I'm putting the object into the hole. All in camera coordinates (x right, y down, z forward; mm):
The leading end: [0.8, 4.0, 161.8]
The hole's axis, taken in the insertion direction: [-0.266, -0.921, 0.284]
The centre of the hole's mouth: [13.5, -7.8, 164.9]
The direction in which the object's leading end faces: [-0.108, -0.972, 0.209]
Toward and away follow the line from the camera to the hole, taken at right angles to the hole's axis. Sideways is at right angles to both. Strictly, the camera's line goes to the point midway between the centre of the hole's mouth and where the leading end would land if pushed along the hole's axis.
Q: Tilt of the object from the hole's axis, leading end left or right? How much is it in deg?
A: 10° right

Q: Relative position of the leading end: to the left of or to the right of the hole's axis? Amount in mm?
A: 15.4 mm left

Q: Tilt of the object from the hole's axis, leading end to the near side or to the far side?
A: Near side
